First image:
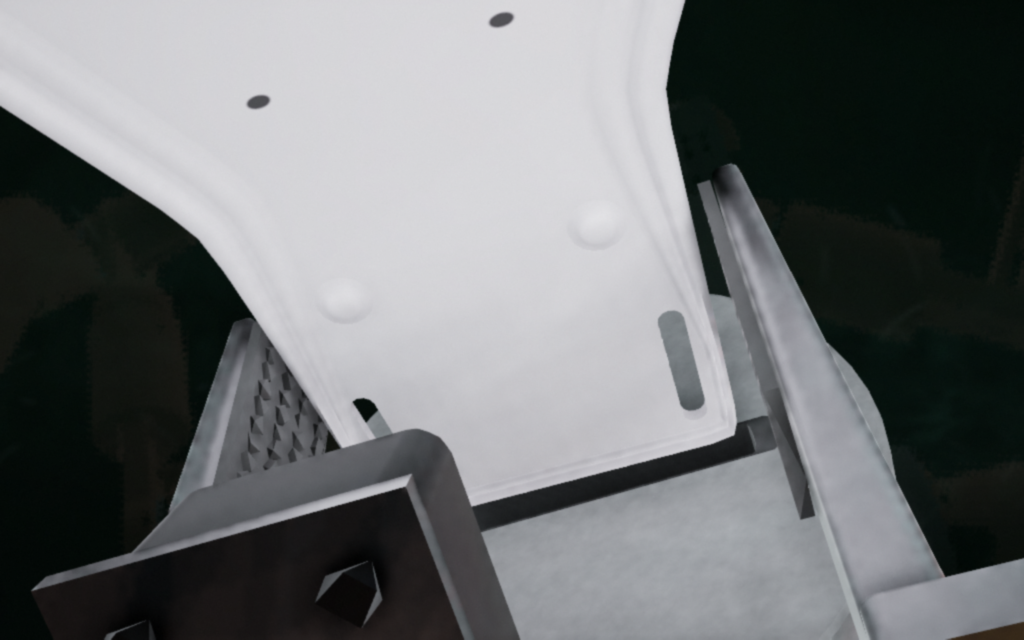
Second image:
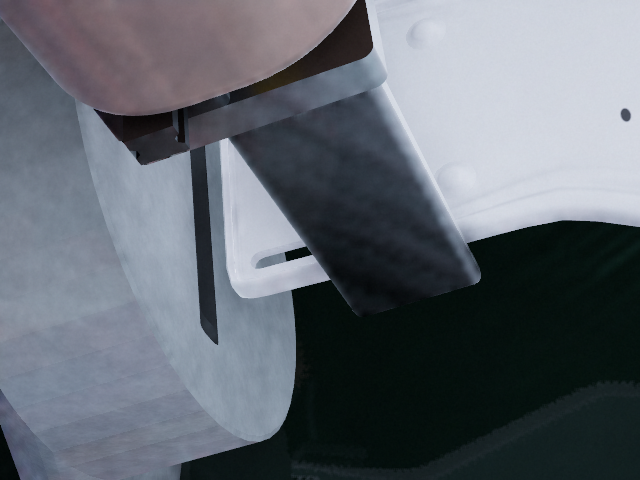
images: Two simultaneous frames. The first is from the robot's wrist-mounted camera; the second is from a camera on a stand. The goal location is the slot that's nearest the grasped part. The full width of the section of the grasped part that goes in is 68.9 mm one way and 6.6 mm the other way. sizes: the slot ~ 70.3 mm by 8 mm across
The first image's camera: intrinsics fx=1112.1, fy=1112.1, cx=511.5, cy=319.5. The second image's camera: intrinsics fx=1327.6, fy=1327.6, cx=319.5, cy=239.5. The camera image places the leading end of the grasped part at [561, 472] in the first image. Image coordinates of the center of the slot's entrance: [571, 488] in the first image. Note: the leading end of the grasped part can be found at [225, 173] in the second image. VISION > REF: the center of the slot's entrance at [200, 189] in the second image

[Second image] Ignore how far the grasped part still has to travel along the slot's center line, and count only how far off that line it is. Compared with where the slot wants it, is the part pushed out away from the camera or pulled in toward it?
Pulled in
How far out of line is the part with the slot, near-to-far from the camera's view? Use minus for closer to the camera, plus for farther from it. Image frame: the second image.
-1.8 mm
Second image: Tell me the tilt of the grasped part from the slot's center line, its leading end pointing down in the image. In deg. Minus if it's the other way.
0
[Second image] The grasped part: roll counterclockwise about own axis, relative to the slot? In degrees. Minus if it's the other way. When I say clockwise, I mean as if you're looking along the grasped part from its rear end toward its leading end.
-1
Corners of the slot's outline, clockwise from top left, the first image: [399, 522], [748, 421], [758, 451], [398, 553]
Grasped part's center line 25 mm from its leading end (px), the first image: [518, 375]
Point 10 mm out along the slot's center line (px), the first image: [555, 452]
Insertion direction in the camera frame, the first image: [0.33, 0.74, 0.59]
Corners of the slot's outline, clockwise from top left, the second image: [185, 62], [199, 83], [216, 330], [200, 312]
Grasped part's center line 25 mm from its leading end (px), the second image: [330, 140]
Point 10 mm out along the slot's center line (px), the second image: [241, 175]
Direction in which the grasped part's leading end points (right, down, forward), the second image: [-0.93, 0.28, 0.24]
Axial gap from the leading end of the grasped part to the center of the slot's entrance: 7.2 mm
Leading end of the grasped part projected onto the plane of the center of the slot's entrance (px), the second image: [195, 183]
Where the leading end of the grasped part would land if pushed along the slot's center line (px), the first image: [573, 497]
